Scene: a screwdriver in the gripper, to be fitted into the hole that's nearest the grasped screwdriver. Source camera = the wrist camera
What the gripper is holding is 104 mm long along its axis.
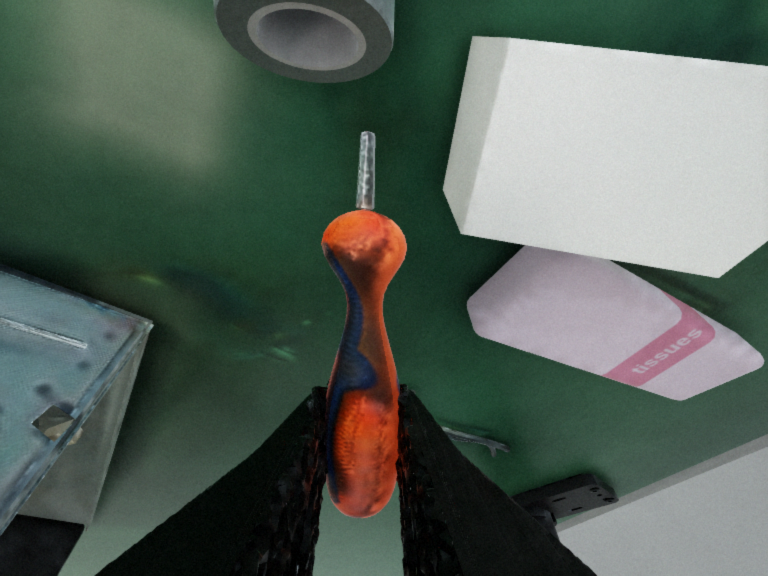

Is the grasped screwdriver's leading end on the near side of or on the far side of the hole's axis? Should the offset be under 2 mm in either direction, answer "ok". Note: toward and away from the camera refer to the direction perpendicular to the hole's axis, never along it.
Near side
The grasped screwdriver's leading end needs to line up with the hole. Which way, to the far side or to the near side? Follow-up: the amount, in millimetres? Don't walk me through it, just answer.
Far side, 6 mm
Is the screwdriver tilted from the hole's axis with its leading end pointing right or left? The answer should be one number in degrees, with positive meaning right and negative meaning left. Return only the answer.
-1
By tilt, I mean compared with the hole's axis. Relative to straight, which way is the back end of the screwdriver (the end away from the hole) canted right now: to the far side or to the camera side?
Far side
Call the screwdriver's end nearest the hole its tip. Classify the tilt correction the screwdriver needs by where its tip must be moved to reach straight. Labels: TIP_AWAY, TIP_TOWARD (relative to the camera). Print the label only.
TIP_AWAY
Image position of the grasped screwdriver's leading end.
(368, 132)
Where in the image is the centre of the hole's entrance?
(309, 41)
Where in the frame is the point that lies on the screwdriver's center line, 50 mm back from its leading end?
(363, 342)
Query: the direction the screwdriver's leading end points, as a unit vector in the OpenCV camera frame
[0.04, -0.96, -0.29]
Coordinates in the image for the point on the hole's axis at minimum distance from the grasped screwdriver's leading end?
(309, 137)
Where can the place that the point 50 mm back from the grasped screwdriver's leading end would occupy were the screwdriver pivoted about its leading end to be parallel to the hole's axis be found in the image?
(364, 355)
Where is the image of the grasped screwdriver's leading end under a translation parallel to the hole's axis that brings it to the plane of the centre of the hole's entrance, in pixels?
(369, 30)
